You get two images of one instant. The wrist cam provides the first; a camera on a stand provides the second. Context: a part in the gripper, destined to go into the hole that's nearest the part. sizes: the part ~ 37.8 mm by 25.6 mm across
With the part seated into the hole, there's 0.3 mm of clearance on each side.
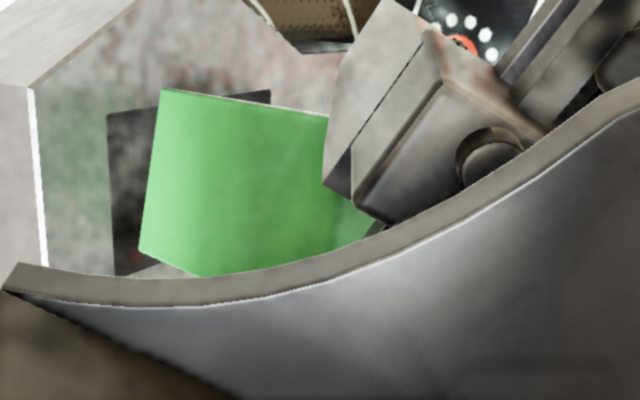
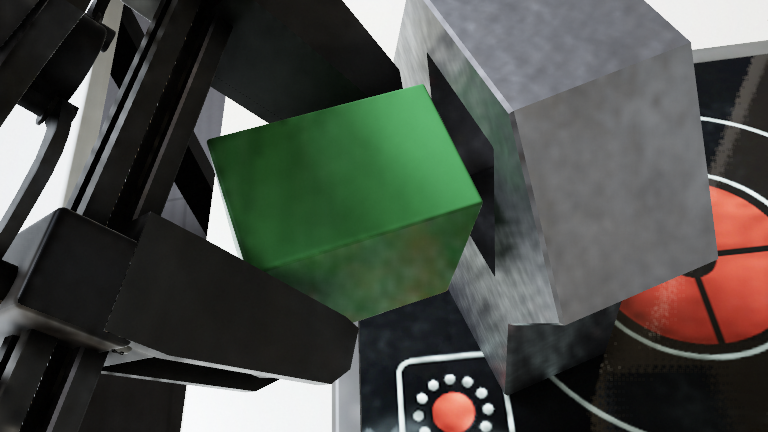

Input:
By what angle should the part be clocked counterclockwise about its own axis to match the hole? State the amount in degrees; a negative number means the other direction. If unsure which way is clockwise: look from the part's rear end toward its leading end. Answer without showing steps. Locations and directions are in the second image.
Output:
12
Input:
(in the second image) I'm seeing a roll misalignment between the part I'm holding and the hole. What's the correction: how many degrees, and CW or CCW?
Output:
12° CCW
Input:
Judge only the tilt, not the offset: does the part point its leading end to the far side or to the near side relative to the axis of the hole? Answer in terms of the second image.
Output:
Far side
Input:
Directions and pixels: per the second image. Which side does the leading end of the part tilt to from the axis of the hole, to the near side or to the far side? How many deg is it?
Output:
6 deg to the far side
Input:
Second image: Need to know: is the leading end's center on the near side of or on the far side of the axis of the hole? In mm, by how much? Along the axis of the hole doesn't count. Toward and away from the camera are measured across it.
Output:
3.0 mm to the far side
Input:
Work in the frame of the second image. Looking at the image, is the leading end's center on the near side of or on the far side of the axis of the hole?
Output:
Far side
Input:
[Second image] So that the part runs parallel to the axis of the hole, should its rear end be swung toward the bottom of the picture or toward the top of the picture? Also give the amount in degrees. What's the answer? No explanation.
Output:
5 deg down
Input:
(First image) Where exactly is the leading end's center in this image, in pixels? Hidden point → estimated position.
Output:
[240, 175]
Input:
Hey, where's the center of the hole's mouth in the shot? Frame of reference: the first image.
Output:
[199, 175]
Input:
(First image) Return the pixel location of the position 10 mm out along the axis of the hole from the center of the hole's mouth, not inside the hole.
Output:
[244, 185]
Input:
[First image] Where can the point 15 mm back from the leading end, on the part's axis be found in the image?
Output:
[302, 193]
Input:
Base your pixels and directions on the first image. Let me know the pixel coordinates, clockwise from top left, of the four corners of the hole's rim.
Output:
[105, 114], [270, 88], [270, 221], [114, 280]
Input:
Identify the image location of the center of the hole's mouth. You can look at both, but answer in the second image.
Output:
[462, 170]
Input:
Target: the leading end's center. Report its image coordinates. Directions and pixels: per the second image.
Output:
[437, 195]
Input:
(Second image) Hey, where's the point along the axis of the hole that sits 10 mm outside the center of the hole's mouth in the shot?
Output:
[414, 190]
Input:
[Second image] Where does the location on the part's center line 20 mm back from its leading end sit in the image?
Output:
[338, 225]
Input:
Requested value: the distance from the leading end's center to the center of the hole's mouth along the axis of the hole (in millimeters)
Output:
5.7
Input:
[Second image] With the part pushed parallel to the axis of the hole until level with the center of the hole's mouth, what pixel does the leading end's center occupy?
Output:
[464, 184]
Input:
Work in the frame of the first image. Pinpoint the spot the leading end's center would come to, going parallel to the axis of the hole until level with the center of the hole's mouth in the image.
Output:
[215, 170]
